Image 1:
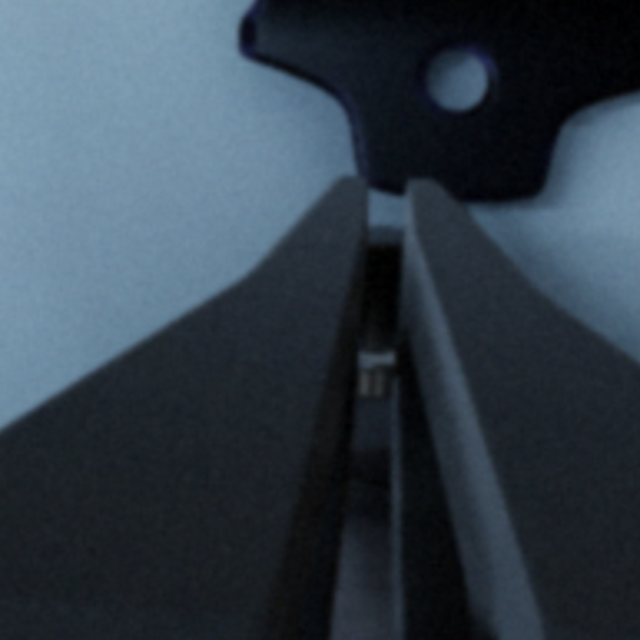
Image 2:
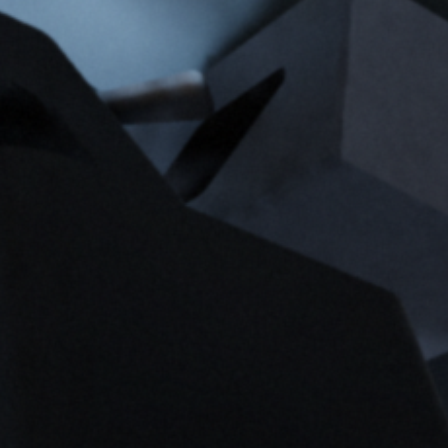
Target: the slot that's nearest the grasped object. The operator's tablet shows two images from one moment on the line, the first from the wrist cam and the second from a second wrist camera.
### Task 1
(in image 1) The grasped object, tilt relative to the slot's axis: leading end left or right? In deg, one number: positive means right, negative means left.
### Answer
0
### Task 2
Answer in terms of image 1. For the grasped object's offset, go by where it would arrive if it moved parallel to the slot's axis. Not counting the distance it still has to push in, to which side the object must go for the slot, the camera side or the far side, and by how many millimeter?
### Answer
To the camera side, 3.6 mm.
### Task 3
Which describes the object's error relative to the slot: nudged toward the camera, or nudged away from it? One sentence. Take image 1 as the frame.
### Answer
It's nudged away from the camera.
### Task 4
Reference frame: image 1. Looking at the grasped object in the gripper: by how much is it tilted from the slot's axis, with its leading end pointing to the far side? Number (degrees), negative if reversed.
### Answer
-3
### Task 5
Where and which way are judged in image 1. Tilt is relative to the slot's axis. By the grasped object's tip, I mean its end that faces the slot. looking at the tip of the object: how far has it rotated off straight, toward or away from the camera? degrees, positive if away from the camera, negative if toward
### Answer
-3°
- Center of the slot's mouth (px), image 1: [428, 471]
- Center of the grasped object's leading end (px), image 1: [368, 439]
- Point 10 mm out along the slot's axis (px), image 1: [436, 393]
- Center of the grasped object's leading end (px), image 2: [155, 170]
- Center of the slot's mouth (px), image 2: [202, 156]
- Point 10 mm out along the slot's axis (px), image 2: [113, 110]
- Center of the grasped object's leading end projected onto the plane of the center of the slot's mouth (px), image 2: [161, 173]
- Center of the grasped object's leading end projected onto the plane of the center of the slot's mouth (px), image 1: [368, 444]
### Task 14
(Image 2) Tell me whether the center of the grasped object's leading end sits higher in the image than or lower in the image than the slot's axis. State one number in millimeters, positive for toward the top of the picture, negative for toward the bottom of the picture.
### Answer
-3.1
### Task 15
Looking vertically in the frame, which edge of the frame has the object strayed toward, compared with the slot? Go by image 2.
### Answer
The bottom edge
